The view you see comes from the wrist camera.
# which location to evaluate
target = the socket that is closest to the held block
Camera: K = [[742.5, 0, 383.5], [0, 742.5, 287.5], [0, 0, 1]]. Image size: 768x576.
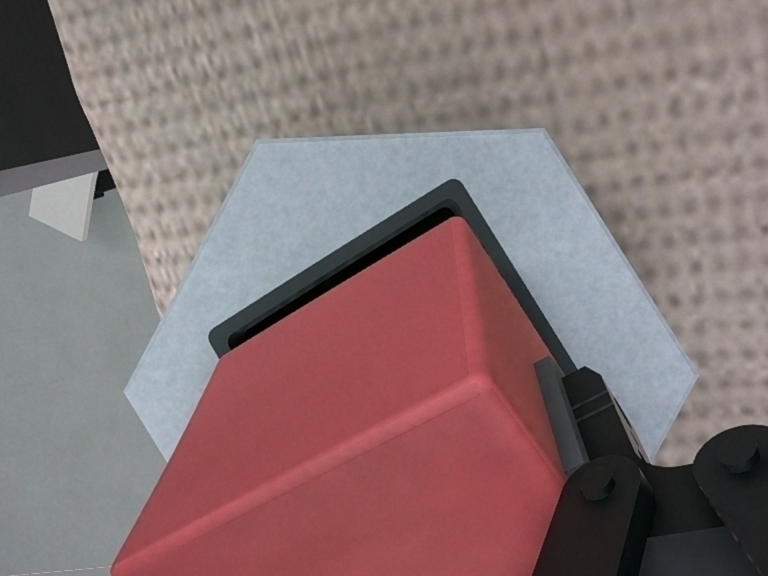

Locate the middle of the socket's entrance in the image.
[407, 383]

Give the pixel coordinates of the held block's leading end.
[411, 397]

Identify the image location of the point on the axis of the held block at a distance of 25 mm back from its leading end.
[410, 458]

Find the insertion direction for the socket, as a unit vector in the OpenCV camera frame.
[0.03, 0.00, 1.00]

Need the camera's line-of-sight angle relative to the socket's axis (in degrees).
8

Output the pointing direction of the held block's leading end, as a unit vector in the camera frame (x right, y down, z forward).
[0.04, -0.41, 0.91]

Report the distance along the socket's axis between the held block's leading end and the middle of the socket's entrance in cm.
Unclear when looking along the axis: probably 0.70 to 2.90 cm. A look from the side would settle it.

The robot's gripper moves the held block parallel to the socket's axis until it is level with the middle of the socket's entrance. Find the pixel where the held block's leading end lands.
[410, 385]

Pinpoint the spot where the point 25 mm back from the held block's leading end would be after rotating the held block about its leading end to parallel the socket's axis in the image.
[412, 414]

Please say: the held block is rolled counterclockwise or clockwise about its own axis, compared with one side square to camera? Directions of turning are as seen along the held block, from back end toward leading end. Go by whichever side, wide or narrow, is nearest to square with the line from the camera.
counterclockwise

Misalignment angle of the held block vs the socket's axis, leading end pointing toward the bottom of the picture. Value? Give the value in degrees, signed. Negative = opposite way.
-24

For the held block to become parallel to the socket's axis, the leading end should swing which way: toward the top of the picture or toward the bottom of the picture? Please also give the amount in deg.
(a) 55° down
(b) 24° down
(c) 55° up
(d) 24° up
b

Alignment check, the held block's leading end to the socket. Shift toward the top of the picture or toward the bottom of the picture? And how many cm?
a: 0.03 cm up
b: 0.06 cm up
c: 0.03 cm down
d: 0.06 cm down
b

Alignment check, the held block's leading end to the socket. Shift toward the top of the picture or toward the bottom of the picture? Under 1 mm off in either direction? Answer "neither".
neither

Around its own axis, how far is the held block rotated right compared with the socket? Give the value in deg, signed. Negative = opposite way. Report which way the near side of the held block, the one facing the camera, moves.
-1

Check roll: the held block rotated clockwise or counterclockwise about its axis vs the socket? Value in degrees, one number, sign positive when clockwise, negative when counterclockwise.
-1

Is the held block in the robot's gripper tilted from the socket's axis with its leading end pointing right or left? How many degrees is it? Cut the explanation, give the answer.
1° right
